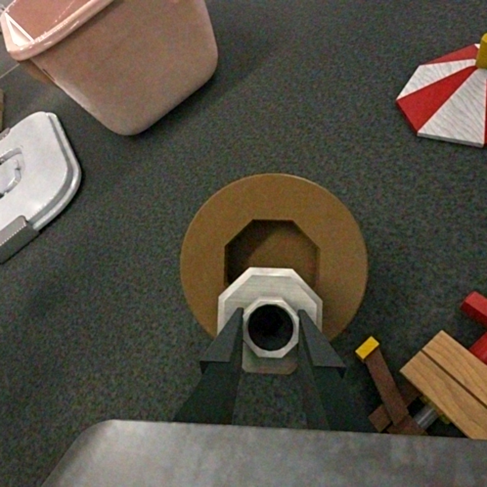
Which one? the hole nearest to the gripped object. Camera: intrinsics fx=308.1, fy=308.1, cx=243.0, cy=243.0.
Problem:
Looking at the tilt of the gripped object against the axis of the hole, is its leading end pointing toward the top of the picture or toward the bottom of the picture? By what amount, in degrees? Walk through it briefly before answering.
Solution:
Leading end at [269, 317]
20 mm back along its center line: [270, 327]
If it were straight, that would be at [268, 330]
The difference has a component of 2.9 px toward the top of the picture
At about 2.5 px/mm, that's 2.9 / 2.5 = 1.2 mm
Its rear end leans asin(1.2 / 20) = 3° that way, so its leading end points toward the bottom of the picture
Answer: 3° down

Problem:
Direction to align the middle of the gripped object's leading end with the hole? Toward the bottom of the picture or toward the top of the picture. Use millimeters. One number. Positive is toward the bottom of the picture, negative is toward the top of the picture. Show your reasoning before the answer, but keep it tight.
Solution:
Leading end at [269, 317], hole at [271, 267]
Gap along the axis ≈ 20.6 mm
Pushed straight in, it lands at [269, 308]
Its miss has a component of 41.0 px toward the bottom of the picture
Scale that way ≈ 1.89 px/mm
Offset = 41.0 / 1.89 = 21.7 mm
Answer: -21.7

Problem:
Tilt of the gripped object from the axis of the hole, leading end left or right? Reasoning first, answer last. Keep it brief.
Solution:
Leading end at [269, 317]
20 mm back along its center line: [270, 327]
If it were straight, that would be at [268, 330]
The difference has a component of 2.3 px right
At about 2.52 px/mm, that's 2.3 / 2.52 = 0.9 mm
Its rear end leans asin(0.9 / 20) = 3° that way, so its leading end points left
Answer: Left
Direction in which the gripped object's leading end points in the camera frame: [0.05, 0.05, 1.00]
